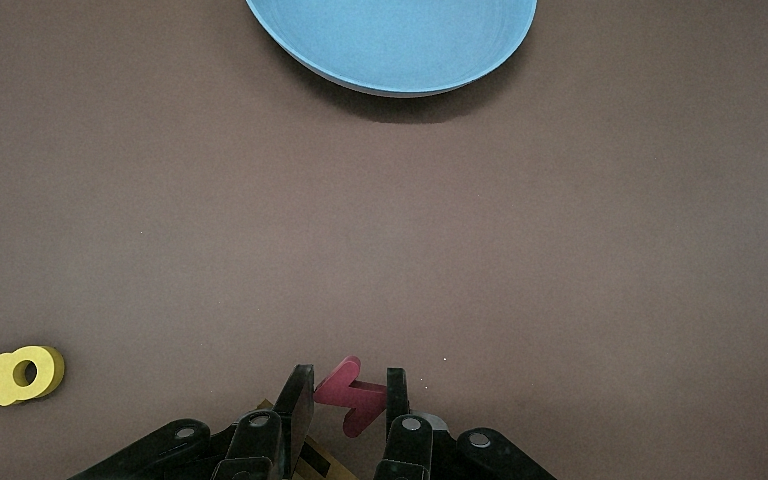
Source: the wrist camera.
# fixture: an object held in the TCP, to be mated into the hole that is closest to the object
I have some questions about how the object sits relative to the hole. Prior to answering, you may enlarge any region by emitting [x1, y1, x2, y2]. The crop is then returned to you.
[230, 310, 400, 480]
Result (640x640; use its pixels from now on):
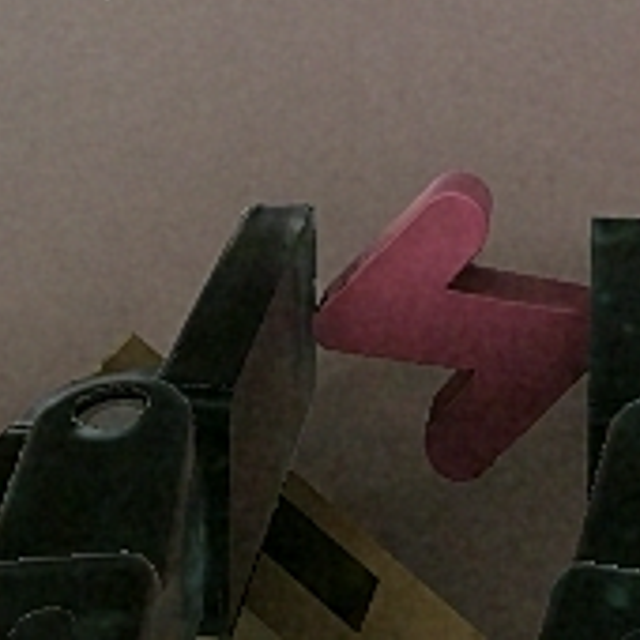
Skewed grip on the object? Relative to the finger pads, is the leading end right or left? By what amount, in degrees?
left, 44°
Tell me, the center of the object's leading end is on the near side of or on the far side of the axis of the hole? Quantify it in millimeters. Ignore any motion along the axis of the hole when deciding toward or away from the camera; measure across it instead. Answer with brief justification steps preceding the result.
Leading end at (383, 396), hole at (275, 524)
Gap along the axis ≈ 13.7 mm
Pushed straight in, it lands at (303, 492)
Its miss has a component of 42.6 px to the far side
Scale that way ≈ 5.61 px/mm
Offset = 42.6 / 5.61 = 7.6 mm
So: far side, 7.6 mm
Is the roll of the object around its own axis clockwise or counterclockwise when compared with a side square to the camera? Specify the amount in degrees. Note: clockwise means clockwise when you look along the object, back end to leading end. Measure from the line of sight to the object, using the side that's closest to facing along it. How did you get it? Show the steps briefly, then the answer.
Across its leading end, its midline runs from (308, 320) to (459, 472)
Square to the camera, that would run from (313, 314) to (456, 481)
So it's rolled about 12° counterclockwise
So: counterclockwise, 12°
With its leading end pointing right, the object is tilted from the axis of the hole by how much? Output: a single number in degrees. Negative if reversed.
-5
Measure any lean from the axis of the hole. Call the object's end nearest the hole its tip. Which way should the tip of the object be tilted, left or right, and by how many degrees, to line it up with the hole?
Right, 5 degrees
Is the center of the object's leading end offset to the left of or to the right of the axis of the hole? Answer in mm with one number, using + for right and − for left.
+0.2
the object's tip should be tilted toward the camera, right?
no
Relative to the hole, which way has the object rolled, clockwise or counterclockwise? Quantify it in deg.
counterclockwise, 3°
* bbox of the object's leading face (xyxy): [300, 305, 463, 492]
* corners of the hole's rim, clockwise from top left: (197, 421), (379, 579), (358, 634), (165, 465)
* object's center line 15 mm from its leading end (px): (484, 296)
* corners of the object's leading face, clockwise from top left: (315, 305), (463, 453), (456, 492), (300, 336)
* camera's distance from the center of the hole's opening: 17.4 cm
